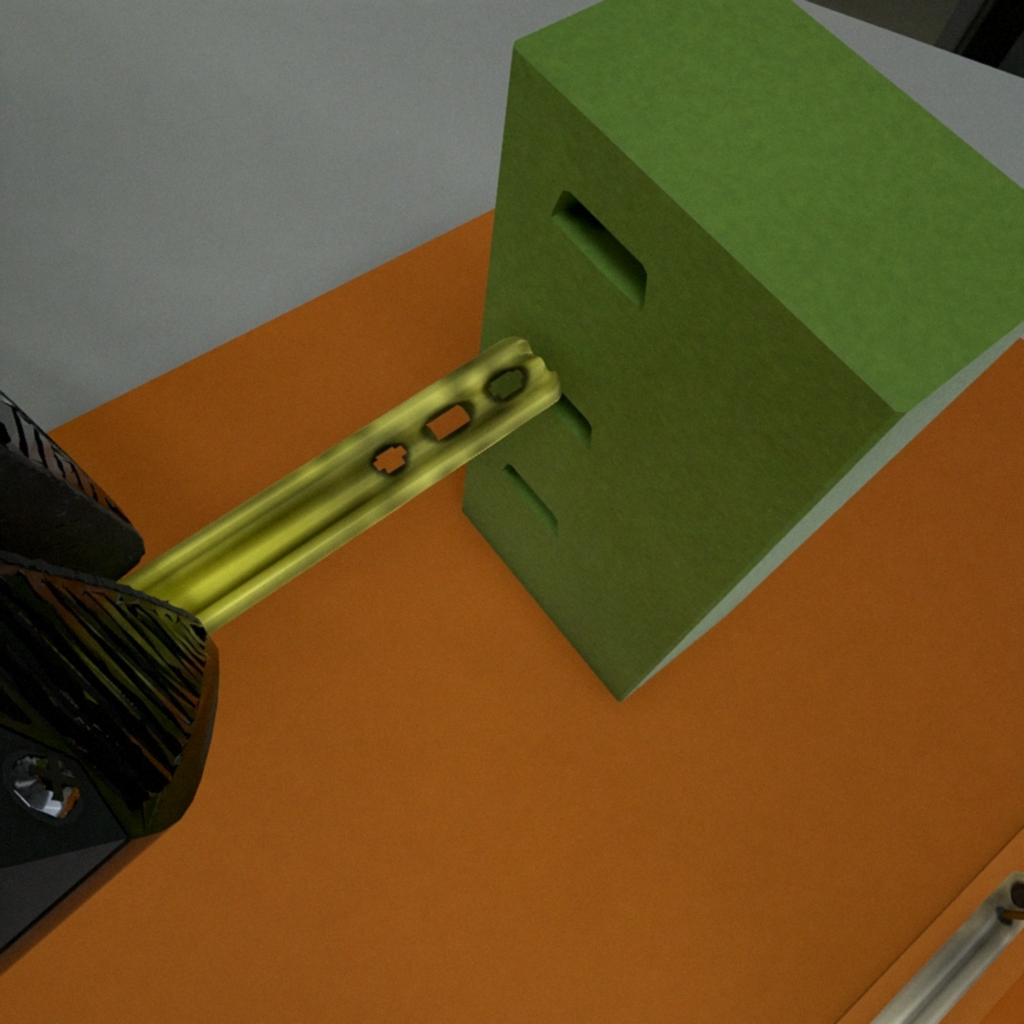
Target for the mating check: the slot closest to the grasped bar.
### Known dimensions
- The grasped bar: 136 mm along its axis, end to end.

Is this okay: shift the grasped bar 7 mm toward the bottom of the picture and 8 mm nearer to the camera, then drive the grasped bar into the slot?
No. That move goes the wrong way. Move the grasped bar 7 mm toward the bottom of the picture and 8 mm further from the camera. Then guide it straight in.
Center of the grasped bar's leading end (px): (541, 359)
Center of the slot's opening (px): (557, 401)
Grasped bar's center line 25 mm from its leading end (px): (409, 445)
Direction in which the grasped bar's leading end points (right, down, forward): [0.78, -0.55, 0.30]
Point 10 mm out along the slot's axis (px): (510, 431)
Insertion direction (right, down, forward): [0.78, -0.53, 0.33]
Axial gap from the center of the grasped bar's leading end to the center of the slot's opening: 3 mm
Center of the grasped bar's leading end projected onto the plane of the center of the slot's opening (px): (554, 351)
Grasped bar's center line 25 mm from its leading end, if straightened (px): (409, 441)
